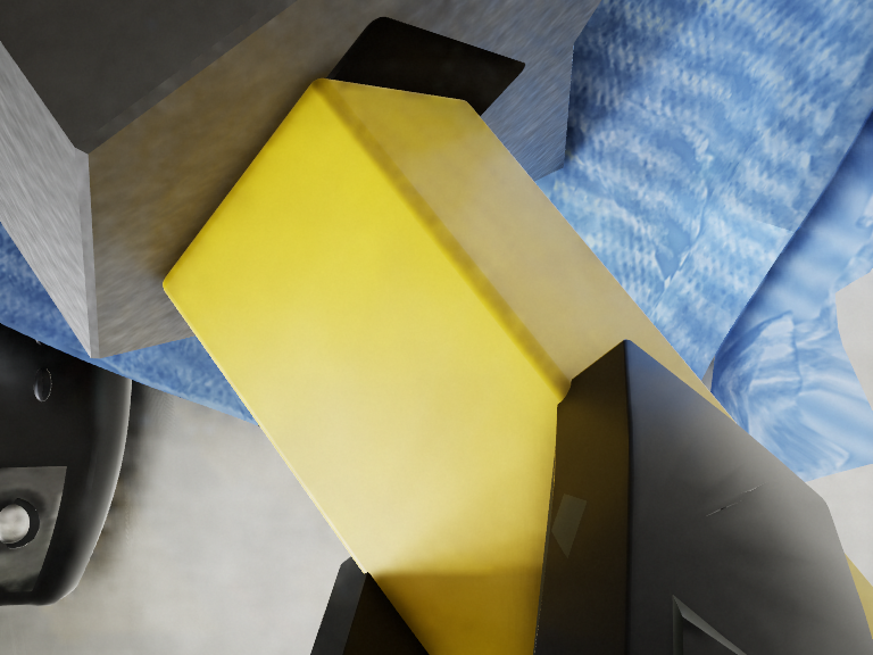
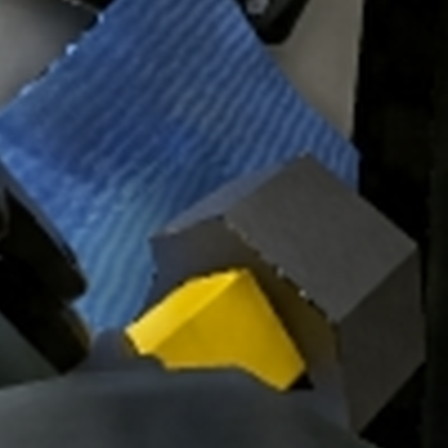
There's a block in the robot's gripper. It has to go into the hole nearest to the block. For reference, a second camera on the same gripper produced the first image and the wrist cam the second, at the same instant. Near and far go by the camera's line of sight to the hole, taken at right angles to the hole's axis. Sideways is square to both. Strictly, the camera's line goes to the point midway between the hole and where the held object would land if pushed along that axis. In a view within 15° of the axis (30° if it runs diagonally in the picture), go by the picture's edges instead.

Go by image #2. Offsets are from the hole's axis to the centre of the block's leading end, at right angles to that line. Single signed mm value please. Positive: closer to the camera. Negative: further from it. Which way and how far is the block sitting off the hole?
5.4

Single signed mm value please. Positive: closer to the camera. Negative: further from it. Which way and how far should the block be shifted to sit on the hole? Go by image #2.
-5.4

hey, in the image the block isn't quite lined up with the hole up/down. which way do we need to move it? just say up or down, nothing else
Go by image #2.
down
